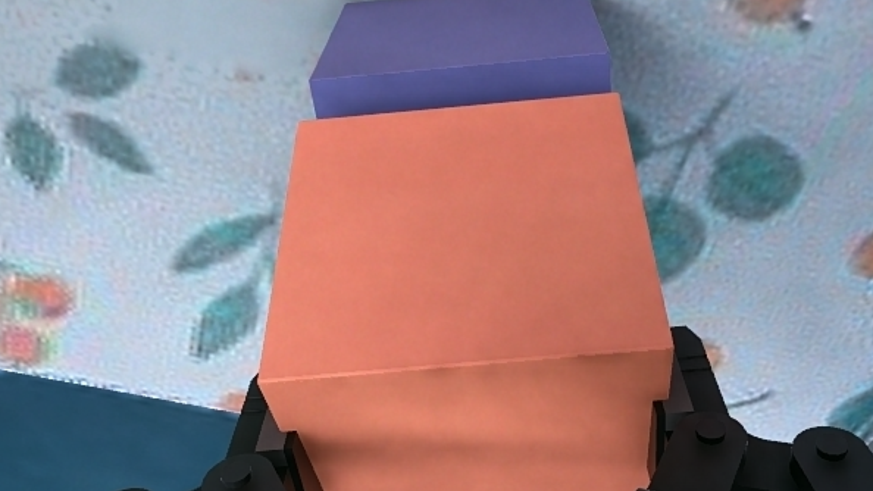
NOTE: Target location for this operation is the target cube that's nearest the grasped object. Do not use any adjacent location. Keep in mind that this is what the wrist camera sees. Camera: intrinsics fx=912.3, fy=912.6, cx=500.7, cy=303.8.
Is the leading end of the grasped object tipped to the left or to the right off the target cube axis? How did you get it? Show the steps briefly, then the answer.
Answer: Leading end at (473,221)
50 mm back along its center line: (479,388)
If it were straight, that would be at (472,338)
The difference has a component of 8.0 px to the right
At about 4.9 px/mm, that's 8.0 / 4.9 = 1.6 mm
Its back end leans asin(1.6 / 50) = 2° that way, so its leading end points to the left
Answer: left
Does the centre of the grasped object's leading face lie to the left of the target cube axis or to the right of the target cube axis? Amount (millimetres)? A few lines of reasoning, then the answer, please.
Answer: Leading end at (473,221), target cube at (474,202)
Gap along the axis ≈ 10.1 mm
Pushed straight on, it lands at (473,203)
Its miss has a component of 0.7 px to the left
Scale that way ≈ 3.93 px/mm
Offset = 0.7 / 3.93 = 0.2 mm
Answer: left, 0.2 mm
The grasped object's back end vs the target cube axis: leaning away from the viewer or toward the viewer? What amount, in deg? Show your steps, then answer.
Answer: Leading end at (473,221)
50 mm back along its center line: (479,388)
If it were straight, that would be at (472,338)
The difference has a component of 55.7 px away from the viewer
At about 3.95 px/mm, that's 55.7 / 3.95 = 14.1 mm
Its back end leans asin(14.1 / 50) = 16° that way, so its leading end points toward the viewer
Answer: away, 16°
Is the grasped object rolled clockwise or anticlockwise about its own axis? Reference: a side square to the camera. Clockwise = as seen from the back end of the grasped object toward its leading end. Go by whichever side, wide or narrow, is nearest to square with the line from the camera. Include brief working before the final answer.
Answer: Across its leading end, its midline runs from (332,234) to (615,209)
Square to the camera, that would run from (330,227) to (615,216)
So it's rolled about 4° anticlockwise
Answer: anticlockwise
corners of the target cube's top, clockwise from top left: (307,78), (611,50), (616,308), (359,330)
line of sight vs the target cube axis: 26°
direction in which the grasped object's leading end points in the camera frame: [-0.05, -0.76, 0.65]
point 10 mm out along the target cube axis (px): (474,221)
